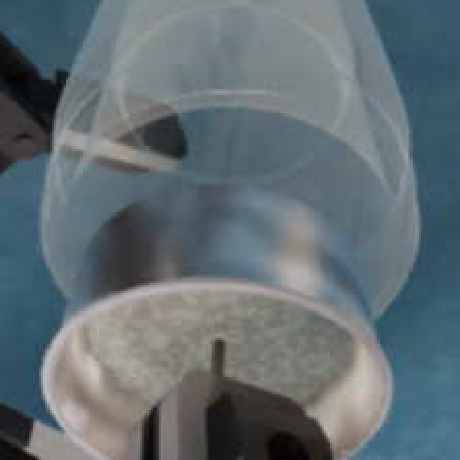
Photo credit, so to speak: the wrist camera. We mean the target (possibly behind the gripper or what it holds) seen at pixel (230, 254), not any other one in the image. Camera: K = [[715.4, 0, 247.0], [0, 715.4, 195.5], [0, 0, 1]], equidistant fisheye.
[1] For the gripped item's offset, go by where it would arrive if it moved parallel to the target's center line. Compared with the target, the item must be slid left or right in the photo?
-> Right
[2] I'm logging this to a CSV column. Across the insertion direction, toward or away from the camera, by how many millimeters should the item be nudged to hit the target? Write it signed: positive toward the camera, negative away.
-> 7.9
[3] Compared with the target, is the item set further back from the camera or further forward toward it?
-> Further back
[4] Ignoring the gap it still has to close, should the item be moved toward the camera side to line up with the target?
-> Yes
